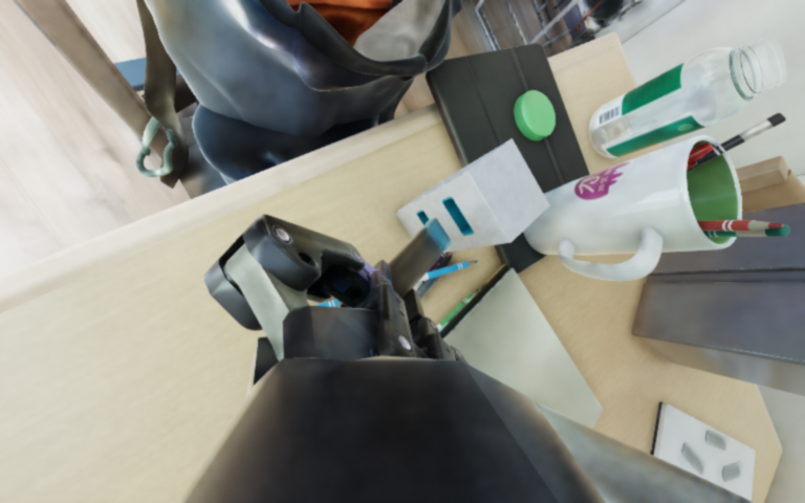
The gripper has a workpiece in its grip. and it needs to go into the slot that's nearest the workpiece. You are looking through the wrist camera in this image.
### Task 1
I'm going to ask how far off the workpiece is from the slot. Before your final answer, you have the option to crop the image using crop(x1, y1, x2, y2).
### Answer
crop(360, 180, 510, 330)
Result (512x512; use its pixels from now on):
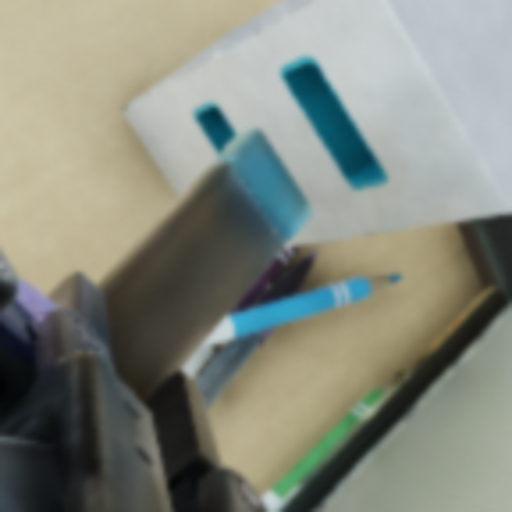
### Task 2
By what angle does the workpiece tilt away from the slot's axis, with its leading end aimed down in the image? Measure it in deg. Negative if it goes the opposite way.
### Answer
-8
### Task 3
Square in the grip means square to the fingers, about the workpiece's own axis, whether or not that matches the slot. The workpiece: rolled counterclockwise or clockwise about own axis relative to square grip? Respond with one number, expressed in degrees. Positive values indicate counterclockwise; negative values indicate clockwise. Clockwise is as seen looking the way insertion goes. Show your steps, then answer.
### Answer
Across its leading end, its midline runs from (251, 126) to (307, 211)
Square in the fingers, that would run from (244, 127) to (315, 210)
So it's rolled about 12° clockwise
So: -12
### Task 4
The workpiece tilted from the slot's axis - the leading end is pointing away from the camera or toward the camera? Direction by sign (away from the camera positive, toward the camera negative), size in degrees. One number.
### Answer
0
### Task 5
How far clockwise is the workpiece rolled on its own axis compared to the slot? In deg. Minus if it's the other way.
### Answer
11
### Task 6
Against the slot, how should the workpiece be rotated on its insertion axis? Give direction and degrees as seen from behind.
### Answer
Anticlockwise 11°
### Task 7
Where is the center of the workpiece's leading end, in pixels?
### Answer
(280, 169)
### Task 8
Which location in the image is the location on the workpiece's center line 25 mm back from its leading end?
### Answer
(208, 250)
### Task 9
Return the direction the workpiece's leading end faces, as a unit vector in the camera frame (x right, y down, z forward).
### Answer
[0.64, -0.68, 0.37]
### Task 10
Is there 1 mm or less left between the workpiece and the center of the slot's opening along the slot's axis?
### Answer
No
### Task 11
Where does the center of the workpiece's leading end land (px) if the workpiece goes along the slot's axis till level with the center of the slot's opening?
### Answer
(332, 127)
